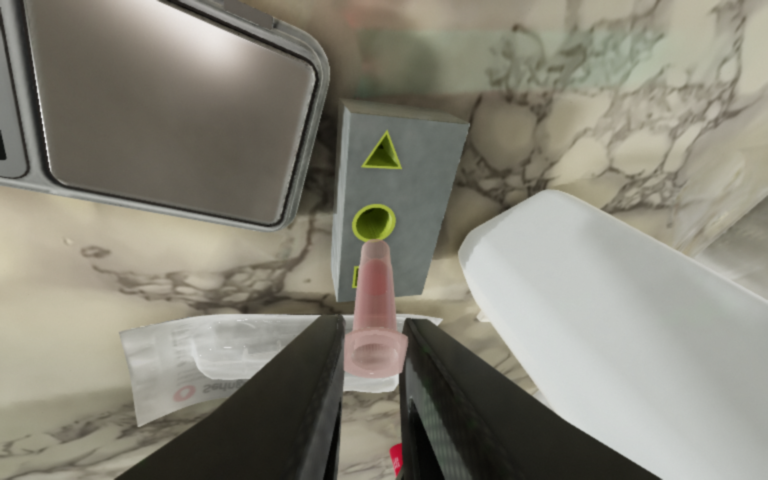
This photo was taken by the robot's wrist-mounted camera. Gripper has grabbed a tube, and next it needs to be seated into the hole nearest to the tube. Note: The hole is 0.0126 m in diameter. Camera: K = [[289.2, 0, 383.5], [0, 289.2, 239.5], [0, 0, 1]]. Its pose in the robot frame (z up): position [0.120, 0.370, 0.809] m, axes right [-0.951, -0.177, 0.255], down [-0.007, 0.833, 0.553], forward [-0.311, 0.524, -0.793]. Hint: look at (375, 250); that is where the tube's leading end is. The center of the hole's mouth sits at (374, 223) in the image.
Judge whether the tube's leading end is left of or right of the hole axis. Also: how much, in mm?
Left, 2.7 mm

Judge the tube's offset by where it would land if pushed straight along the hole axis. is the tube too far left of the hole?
yes

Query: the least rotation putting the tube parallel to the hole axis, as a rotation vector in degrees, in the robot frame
[3, -13, 0]

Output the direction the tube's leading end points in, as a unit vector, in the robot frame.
[-0.23, -0.06, -0.97]

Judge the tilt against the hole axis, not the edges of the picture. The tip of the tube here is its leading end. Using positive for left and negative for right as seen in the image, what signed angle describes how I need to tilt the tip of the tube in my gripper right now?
13°

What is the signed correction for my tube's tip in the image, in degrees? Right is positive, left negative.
-13°

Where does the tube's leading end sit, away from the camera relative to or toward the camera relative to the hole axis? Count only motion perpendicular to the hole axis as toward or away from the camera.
Toward

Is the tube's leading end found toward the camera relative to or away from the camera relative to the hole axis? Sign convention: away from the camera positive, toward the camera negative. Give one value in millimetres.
-5.1

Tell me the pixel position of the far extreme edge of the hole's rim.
(379, 237)

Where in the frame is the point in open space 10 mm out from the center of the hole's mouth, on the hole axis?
(381, 240)

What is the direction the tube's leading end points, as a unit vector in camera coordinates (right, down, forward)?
[-0.02, -0.58, 0.81]

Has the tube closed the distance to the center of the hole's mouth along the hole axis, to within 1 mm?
No

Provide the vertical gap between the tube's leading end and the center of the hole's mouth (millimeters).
19.9 mm

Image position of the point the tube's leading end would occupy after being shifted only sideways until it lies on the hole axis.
(390, 259)

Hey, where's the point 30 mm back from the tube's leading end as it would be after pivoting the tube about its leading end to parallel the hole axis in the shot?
(411, 339)

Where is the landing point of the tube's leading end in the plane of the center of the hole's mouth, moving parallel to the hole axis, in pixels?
(361, 215)
